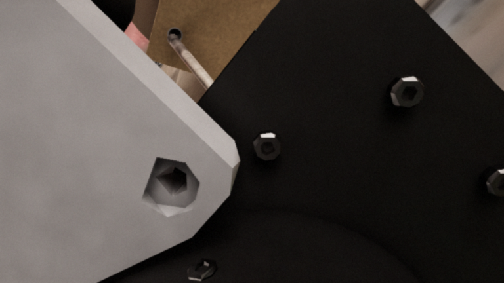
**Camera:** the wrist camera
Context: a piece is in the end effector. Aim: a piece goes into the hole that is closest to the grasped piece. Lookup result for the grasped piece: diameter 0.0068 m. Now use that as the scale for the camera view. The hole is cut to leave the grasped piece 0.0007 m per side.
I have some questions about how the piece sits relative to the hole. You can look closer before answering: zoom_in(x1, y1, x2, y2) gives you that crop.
zoom_in(120, 0, 220, 100)
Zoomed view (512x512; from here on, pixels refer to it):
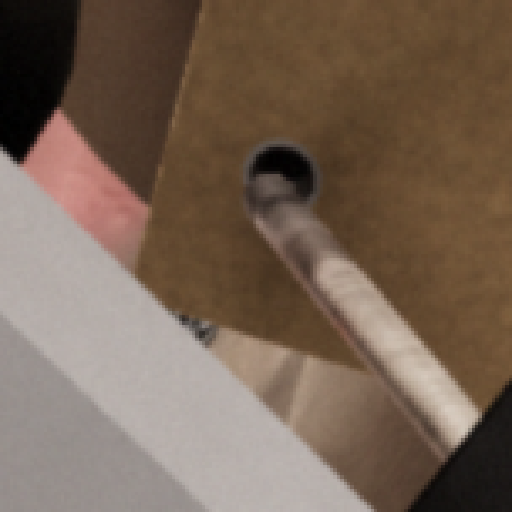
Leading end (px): [267, 198]
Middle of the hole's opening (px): [282, 178]
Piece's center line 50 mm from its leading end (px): [442, 413]
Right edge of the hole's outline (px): [314, 184]
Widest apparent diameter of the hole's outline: 67 px
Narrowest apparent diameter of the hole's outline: 60 px
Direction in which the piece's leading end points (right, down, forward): [-0.53, -0.66, 0.53]
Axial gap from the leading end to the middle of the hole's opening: 3.0 mm
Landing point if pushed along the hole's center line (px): [268, 190]
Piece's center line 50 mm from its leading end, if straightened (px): [248, 362]
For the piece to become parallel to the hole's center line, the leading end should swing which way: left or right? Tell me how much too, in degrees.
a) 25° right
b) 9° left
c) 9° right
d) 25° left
a
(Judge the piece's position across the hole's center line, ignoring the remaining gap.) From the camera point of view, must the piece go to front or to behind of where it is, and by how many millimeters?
To front, 2.0 mm
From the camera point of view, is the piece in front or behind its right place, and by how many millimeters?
Behind, 2.0 mm
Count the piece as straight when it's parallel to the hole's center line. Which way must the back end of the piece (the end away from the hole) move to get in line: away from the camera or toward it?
Toward it
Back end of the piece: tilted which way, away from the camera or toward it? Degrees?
Away from the camera, 6°
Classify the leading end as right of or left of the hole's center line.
Left
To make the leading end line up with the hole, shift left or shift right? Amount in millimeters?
Right, 1.6 mm
